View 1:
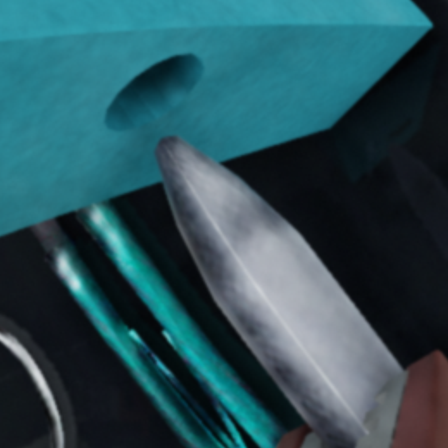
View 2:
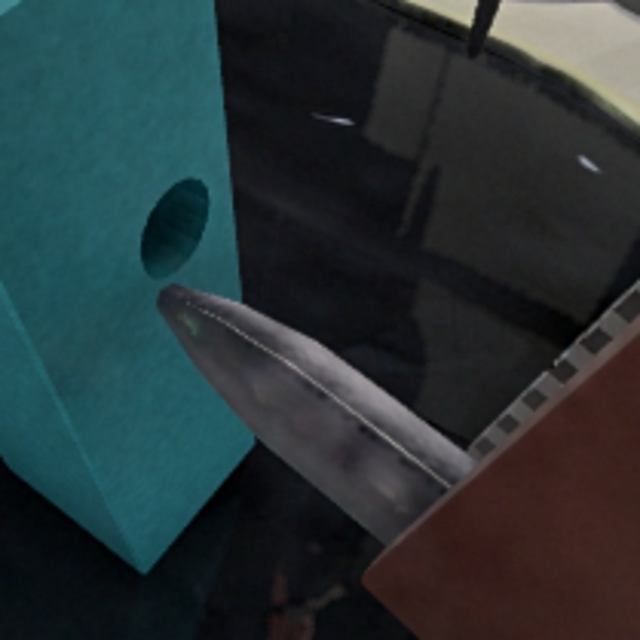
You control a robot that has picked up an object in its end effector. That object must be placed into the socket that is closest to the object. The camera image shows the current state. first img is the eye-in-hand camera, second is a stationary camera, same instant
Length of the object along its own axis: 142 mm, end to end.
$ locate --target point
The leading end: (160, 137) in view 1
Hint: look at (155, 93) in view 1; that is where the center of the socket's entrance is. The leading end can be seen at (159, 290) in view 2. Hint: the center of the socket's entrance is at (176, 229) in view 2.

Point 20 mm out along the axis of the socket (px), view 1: (287, 264)
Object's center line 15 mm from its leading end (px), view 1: (250, 256)
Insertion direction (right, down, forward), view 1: [-0.61, -0.78, 0.13]
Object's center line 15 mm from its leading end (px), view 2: (273, 383)
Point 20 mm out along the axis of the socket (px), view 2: (346, 327)
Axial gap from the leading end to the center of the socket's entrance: 1.7 mm
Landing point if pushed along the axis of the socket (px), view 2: (146, 282)
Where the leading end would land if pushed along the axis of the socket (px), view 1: (150, 124)
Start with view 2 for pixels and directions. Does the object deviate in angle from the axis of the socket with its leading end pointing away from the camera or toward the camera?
Toward
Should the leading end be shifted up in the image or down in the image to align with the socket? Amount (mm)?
6.0 mm up
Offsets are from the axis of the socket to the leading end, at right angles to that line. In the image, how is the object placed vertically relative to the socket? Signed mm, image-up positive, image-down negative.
-6.0 mm
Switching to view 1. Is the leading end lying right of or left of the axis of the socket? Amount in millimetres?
2.2 mm left
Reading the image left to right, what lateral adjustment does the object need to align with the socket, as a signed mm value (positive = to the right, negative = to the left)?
+2.2 mm
